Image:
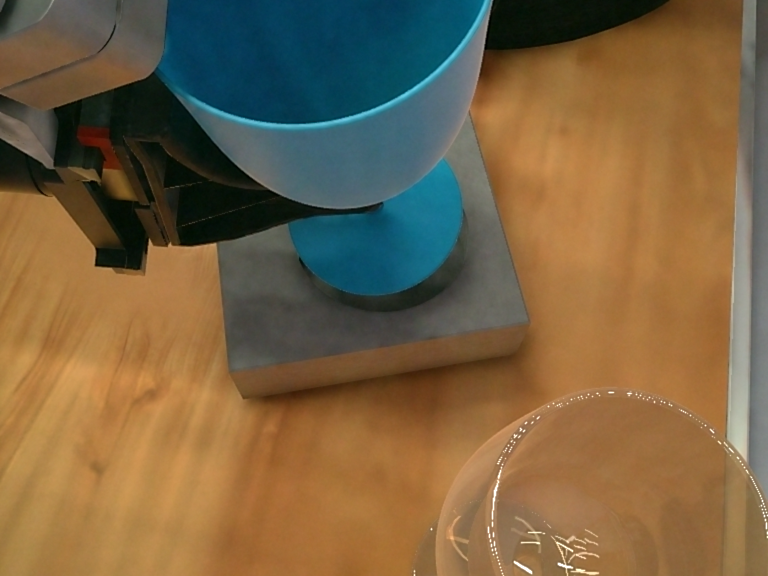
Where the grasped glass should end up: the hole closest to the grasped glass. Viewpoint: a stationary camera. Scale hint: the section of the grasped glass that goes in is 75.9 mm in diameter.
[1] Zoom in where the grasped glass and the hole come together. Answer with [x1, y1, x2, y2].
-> [130, 0, 580, 450]
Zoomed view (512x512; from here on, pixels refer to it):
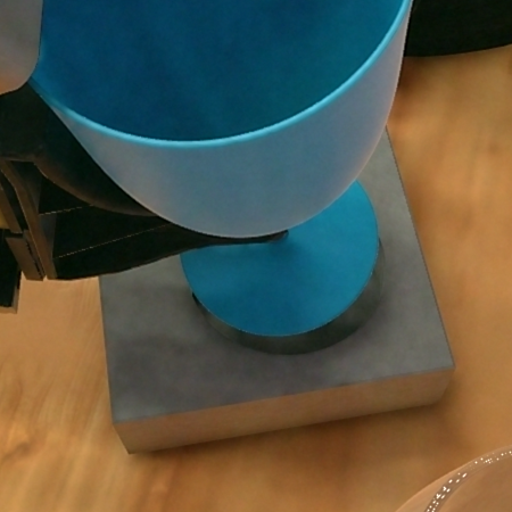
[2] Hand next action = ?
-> Tilt the grasped glass's tail end 5 deg right and 12 deg farther from the camera, pivoting on its bottom. Move the grasped glass 3.4 mm right. Then guide it straight in.
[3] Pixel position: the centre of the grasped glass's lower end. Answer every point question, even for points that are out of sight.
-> (278, 239)
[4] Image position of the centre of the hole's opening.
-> (286, 263)
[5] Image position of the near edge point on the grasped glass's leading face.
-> (278, 336)
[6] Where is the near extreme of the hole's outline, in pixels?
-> (285, 355)
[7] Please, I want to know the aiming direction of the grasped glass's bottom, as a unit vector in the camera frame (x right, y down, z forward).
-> [0.08, 0.23, 0.97]
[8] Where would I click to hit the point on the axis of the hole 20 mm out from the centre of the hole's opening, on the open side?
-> (287, 237)
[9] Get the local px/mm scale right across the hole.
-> 2.5
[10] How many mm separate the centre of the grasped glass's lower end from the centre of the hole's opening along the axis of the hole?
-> 19.1 mm
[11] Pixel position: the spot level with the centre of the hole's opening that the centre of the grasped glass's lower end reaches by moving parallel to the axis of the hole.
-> (278, 264)
